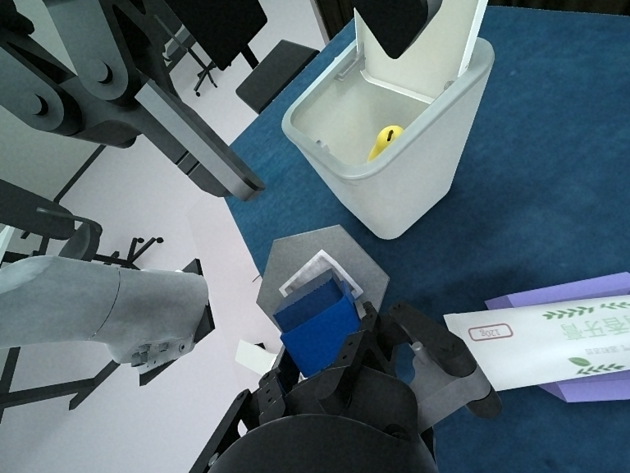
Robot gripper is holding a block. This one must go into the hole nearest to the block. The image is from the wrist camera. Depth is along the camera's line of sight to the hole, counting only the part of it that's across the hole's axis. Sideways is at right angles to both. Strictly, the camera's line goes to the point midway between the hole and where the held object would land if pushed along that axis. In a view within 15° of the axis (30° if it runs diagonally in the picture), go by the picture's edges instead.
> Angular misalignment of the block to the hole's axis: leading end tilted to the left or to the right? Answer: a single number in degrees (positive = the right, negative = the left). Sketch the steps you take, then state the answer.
Leading end at (322, 303)
50 mm back along its center line: (320, 322)
If it were straight, that would be at (315, 323)
The difference has a component of 4.4 px to the right
At about 1.2 px/mm, that's 4.4 / 1.2 = 3.7 mm
Its tail end leans asin(3.7 / 50) = 4° that way, so its leading end points to the left
Final answer: -4
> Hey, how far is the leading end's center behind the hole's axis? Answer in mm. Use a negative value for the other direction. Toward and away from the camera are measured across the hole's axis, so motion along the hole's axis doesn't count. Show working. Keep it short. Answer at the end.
Leading end at (322, 303), hole at (318, 291)
Gap along the axis ≈ 16.8 mm
Pushed straight in, it lands at (324, 298)
Its miss has a component of 3.8 px away from the viewer
Scale that way ≈ 0.83 px/mm
Offset = 3.8 / 0.83 = 4.6 mm
Final answer: 4.6
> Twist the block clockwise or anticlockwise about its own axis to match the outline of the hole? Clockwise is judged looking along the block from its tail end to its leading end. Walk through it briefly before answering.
Across its leading end, its midline runs from (298, 318) to (347, 287)
Matched to the hole, that would run from (301, 322) to (344, 283)
So it's rolled about 10° clockwise
Final answer: anticlockwise
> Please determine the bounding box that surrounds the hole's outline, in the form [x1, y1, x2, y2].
[282, 253, 357, 328]
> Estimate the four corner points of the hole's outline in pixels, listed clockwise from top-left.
(282, 290), (322, 253), (357, 291), (315, 328)
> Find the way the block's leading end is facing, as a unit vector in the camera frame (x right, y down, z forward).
[0.08, -0.01, 1.00]
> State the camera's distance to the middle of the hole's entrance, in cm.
25.0 cm
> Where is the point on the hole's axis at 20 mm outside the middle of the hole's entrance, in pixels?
(316, 296)
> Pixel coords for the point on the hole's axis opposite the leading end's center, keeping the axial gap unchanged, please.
(316, 295)
